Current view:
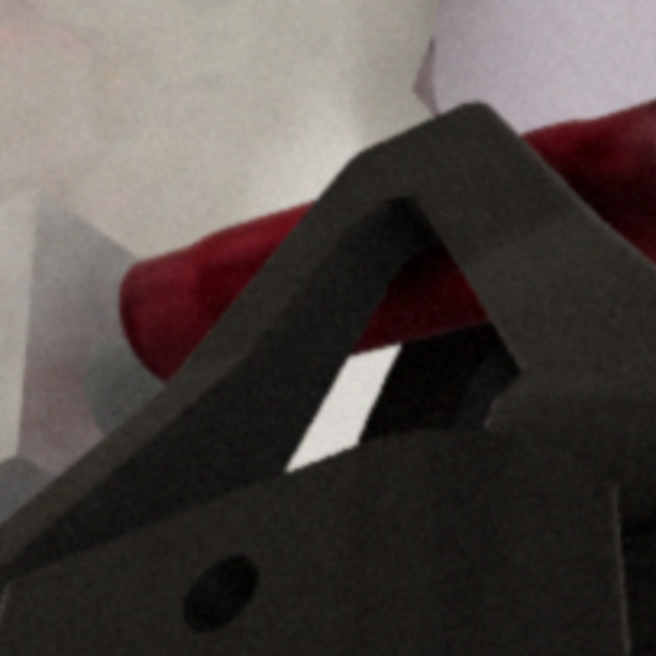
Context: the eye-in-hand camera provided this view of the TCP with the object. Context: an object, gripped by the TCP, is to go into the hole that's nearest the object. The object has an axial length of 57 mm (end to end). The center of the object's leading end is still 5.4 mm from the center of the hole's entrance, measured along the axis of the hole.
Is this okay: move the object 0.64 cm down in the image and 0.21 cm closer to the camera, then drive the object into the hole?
Not yet. Tilt the object's rear end 8° up in the image and 6° farther from the camera, pivoting on its leading end. Then make that move, and slide it straight in.
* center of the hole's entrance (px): [142, 408]
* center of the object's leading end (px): [166, 324]
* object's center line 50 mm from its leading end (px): [616, 197]
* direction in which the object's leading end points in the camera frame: [-0.80, 0.28, 0.53]
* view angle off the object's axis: 51°
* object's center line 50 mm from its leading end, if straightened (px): [604, 112]
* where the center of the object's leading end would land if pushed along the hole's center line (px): [126, 344]
